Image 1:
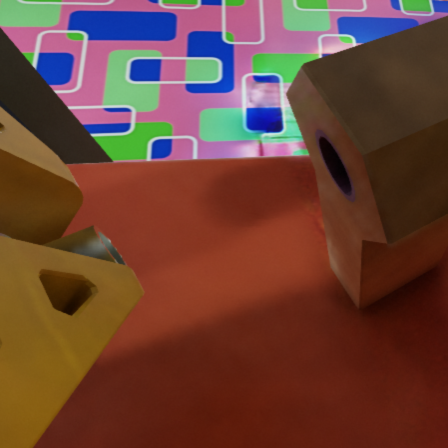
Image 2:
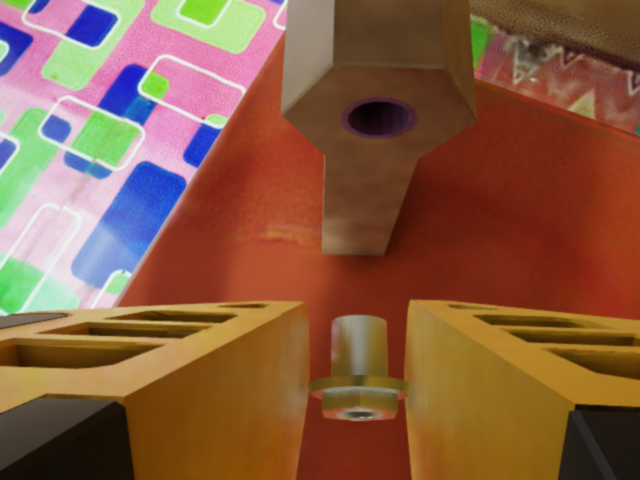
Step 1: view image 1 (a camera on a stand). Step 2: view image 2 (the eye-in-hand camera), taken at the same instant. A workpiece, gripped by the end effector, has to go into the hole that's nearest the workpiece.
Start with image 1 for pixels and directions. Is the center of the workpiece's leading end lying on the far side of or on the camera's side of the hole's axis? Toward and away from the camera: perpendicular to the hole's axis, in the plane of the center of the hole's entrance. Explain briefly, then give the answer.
Image 1: leading end at (113, 251), hole at (335, 167)
Image 2: leading end at (359, 322), hole at (378, 119)
Let g be the gap along the axis, d the offset away from image 1's camera, and s the offset downward in image 1
s ≈ -1.4 mm
In image 1 it looks 32.8 mm out along the axis: 0.97 g + 0.25 d = 32.8
In image 2 it looks -3.0 mm across the axis (right is positive): -0.59 d + 0.8 s = -3.0
Solving: g = 33.0 mm, d = 3.2 mm
Final answer: Far side
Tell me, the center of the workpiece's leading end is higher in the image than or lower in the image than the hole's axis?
Higher
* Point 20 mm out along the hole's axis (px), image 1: (212, 220)
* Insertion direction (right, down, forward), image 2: [0.03, -0.93, 0.37]
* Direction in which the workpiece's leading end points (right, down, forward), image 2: [0.02, -0.92, 0.40]
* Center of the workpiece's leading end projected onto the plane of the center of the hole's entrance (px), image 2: (360, 124)
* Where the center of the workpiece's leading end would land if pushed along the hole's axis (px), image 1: (327, 160)
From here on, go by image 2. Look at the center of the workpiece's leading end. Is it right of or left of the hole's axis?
Left
